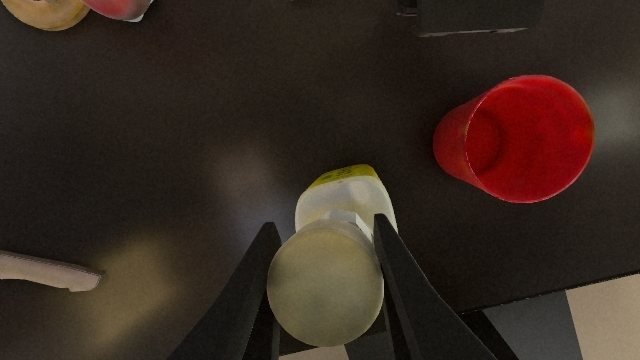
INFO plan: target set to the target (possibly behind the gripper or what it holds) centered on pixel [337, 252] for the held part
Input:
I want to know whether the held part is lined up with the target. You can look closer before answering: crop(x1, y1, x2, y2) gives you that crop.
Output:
crop(240, 190, 390, 340)
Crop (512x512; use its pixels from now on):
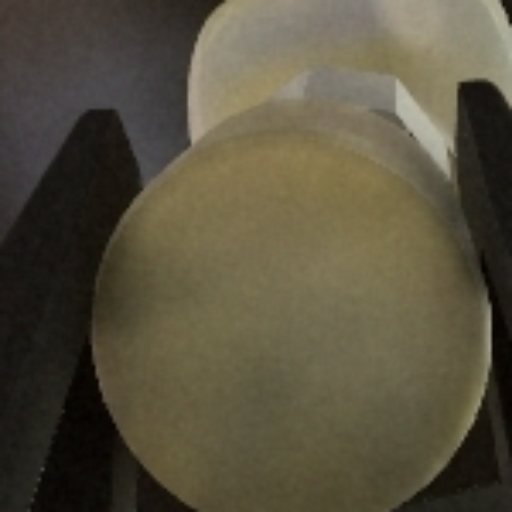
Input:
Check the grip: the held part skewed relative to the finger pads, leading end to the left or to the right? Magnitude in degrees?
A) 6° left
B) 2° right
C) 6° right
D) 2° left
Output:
B
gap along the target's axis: 15.7 mm
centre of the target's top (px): (332, 212)
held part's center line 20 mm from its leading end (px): (287, 334)
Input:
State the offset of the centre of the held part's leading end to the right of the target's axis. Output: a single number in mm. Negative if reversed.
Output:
-1.9
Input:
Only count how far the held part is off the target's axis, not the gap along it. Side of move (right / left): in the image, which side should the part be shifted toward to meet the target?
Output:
Right
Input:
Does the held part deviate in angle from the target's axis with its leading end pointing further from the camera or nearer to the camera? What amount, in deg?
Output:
further, 8°
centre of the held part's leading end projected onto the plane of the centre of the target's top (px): (316, 206)
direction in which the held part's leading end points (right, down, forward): [0.11, 0.01, 0.99]
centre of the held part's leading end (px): (305, 263)
